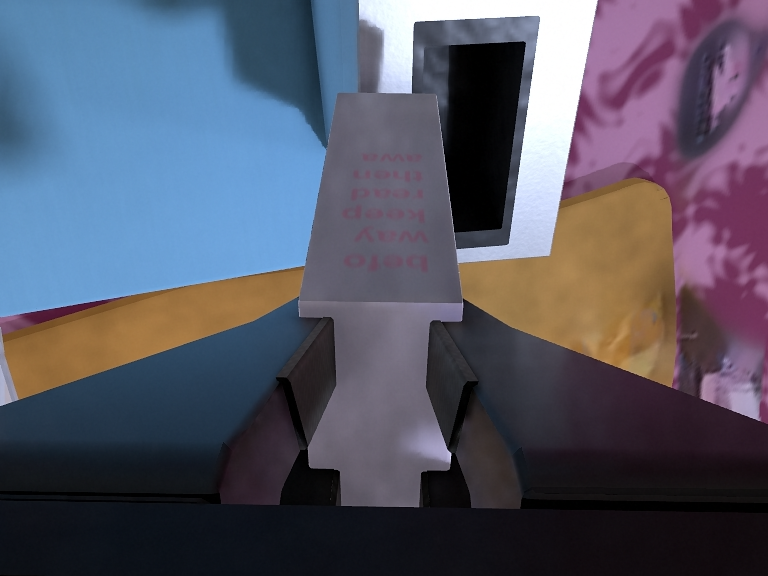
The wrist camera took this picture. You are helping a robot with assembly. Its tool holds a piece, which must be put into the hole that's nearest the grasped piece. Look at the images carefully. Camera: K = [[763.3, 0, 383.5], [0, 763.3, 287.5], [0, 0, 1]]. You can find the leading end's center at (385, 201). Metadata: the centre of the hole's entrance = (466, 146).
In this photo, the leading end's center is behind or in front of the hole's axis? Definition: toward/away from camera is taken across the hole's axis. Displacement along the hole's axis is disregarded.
In front
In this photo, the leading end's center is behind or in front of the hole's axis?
In front
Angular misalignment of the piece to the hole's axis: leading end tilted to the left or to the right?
Right
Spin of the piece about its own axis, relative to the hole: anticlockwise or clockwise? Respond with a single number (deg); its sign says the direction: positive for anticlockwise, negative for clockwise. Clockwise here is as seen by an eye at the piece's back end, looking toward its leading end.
-1
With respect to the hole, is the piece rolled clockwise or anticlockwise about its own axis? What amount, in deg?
Clockwise, 1°
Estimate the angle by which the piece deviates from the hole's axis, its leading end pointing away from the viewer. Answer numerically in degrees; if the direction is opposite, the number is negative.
10
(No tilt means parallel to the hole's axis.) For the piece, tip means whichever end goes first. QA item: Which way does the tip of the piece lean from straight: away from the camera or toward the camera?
The tip leans 10° away from the camera.
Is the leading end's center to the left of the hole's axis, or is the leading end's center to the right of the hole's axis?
Left
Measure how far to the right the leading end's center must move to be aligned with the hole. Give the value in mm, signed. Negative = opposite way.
20.5
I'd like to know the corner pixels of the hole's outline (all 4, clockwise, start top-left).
(424, 46), (526, 41), (501, 229), (416, 235)
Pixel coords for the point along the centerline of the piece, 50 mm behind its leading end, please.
(381, 351)
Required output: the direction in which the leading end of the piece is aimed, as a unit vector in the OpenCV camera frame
[0.01, -0.56, 0.83]
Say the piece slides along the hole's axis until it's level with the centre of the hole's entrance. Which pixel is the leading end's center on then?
(374, 151)
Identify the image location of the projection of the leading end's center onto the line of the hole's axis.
(486, 196)
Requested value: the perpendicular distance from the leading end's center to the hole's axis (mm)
21.5 mm
